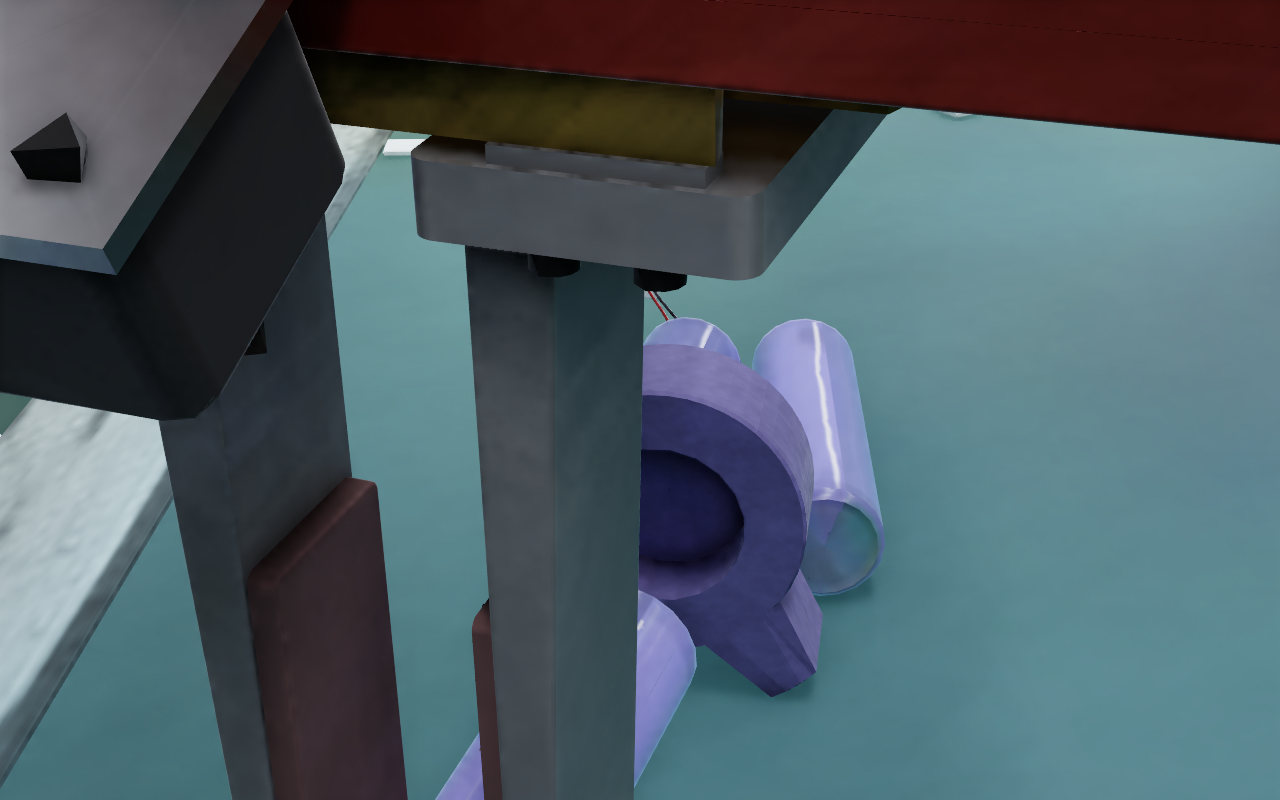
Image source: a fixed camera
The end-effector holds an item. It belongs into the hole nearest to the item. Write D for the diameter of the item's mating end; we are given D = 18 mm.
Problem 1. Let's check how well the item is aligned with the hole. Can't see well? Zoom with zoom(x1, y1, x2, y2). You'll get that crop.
zoom(490, 350, 940, 800)
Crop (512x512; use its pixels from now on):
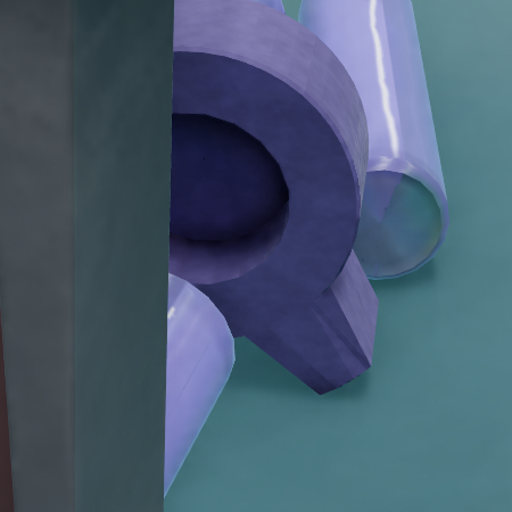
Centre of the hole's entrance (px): [192, 200]
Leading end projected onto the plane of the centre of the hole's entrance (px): [193, 203]
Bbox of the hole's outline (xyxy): [97, 113, 289, 283]
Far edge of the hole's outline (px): [169, 280]

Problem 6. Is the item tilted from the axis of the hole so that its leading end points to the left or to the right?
Right

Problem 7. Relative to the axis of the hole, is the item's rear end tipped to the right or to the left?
Left
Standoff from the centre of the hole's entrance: 27.7 mm
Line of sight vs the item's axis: 45.0°

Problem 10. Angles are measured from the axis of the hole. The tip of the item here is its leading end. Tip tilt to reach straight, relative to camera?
10.7° away from the camera.
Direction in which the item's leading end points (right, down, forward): [0.36, -0.52, 0.78]
